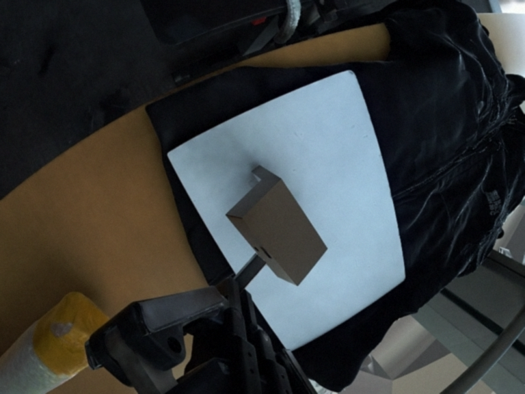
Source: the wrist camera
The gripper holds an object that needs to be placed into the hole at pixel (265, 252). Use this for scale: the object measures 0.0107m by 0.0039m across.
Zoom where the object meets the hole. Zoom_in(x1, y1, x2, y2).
zoom_in(180, 220, 280, 320)
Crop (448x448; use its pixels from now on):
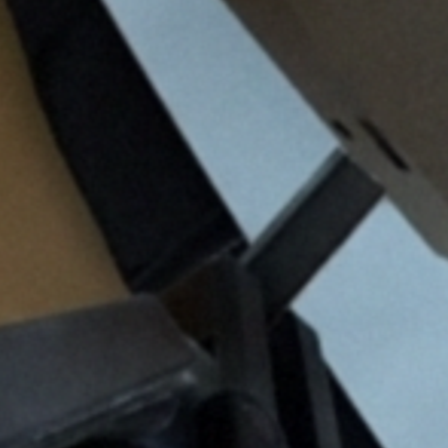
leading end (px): (364, 167)
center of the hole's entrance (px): (383, 144)
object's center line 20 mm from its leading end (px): (281, 263)
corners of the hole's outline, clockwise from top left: (352, 115), (371, 121), (414, 174), (394, 166)
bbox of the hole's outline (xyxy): [352, 115, 414, 174]
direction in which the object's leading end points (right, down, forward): [0.63, -0.67, 0.39]
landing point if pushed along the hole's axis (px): (389, 140)
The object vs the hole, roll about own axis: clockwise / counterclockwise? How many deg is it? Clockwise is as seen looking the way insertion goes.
counterclockwise, 31.6°
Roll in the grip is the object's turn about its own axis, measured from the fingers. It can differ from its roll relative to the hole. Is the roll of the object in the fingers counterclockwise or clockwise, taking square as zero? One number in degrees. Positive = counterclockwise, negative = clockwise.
27.0
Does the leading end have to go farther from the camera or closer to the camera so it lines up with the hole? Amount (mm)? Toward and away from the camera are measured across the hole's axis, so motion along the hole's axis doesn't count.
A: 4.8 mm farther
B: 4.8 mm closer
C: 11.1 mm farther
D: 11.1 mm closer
A
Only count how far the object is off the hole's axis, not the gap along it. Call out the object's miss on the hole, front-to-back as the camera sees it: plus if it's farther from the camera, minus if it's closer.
-4.8 mm
